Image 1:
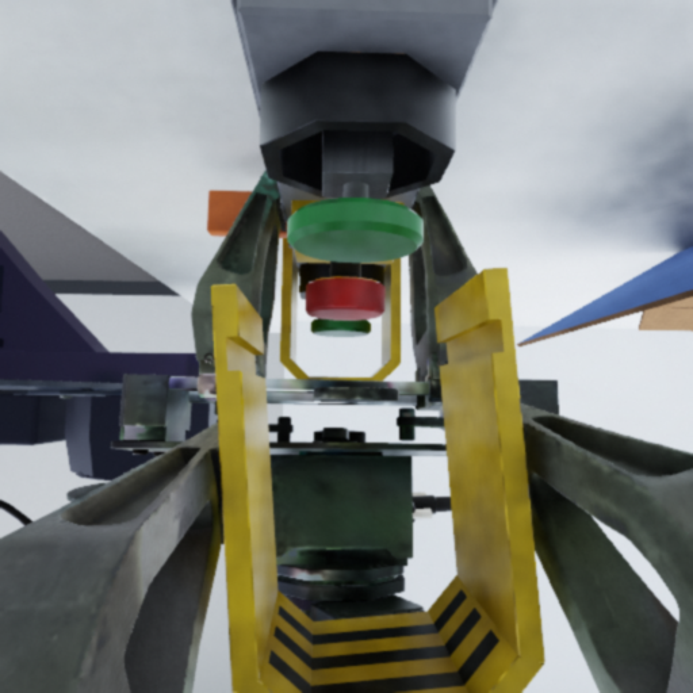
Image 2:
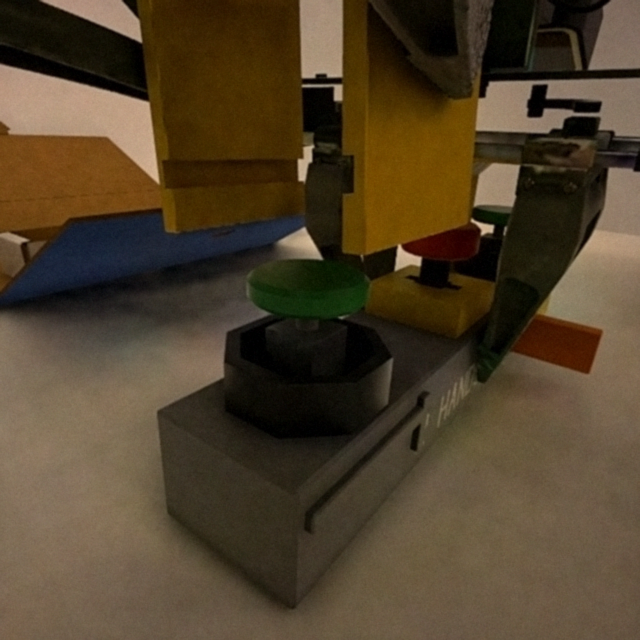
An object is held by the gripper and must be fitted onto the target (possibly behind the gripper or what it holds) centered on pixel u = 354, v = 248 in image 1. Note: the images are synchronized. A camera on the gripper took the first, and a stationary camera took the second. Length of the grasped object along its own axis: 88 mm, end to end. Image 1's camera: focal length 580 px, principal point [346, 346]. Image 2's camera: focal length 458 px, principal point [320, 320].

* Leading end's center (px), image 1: [353, 297]
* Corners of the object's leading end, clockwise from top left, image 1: [210, 284], [508, 266], [451, 306], [244, 319]
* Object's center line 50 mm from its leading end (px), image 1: [369, 509]
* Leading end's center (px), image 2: [318, 228]
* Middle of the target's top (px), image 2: [309, 273]
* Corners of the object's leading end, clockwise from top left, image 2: [164, 231], [294, 213], [467, 224], [364, 255]
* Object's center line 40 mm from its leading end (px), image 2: [315, 49]
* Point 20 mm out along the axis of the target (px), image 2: [312, 193]
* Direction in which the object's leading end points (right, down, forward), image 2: [0.02, 0.95, 0.32]
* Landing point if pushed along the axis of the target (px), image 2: [316, 270]
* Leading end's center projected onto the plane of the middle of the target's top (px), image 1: [354, 251]
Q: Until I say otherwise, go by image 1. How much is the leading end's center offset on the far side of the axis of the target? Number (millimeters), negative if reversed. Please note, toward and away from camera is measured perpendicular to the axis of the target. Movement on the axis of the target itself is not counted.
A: 3.2
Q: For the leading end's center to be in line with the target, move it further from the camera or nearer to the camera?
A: Nearer
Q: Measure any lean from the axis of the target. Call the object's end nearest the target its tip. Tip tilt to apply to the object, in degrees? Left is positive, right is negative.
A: -5°
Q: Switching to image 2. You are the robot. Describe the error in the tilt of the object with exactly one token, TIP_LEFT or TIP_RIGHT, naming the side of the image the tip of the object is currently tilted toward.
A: TIP_RIGHT
